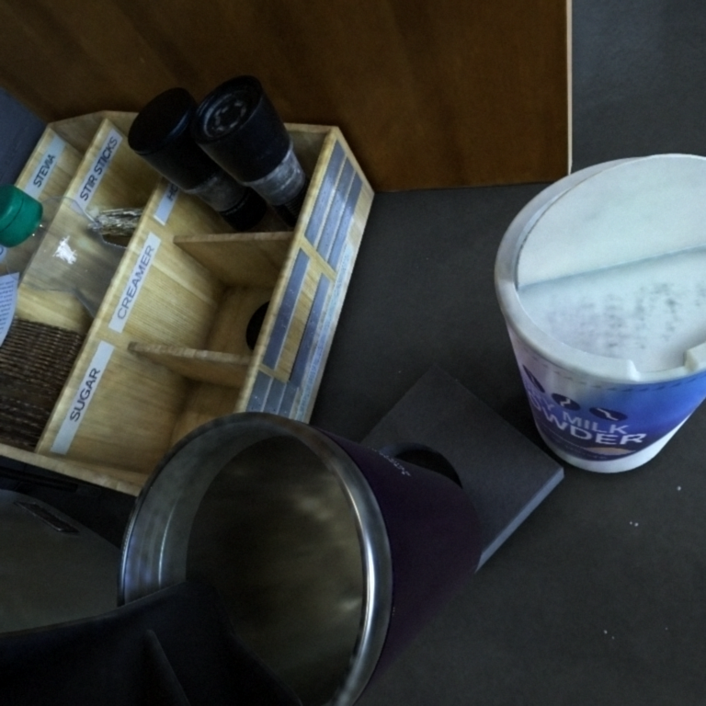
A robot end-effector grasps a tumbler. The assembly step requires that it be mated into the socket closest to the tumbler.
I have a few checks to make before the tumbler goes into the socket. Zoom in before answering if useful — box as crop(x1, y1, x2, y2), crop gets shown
crop(250, 296, 660, 706)
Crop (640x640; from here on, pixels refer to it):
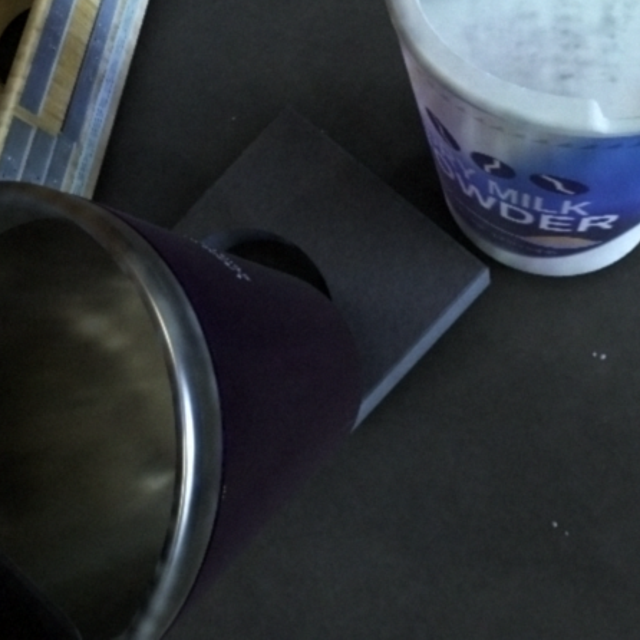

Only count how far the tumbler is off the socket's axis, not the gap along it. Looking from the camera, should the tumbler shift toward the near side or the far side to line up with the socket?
Far side

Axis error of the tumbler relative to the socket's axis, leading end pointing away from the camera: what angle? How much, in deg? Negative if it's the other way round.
-1

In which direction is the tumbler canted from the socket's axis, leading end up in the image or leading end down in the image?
Up

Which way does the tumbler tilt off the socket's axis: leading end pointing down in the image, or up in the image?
Up

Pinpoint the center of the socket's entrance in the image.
[242, 319]

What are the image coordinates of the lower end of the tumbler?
[267, 369]

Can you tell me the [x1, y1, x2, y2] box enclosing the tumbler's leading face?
[181, 272, 363, 475]

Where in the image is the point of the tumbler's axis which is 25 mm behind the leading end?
[242, 374]

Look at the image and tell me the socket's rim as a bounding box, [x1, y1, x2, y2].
[157, 228, 334, 420]

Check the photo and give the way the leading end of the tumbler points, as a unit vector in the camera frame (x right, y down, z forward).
[0.44, 0.27, 0.85]

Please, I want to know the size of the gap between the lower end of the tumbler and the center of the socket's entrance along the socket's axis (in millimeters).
15.7

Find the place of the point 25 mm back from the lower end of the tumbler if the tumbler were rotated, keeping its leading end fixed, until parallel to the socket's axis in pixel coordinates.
[245, 366]

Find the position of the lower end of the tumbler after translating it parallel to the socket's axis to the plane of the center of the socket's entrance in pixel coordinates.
[278, 371]
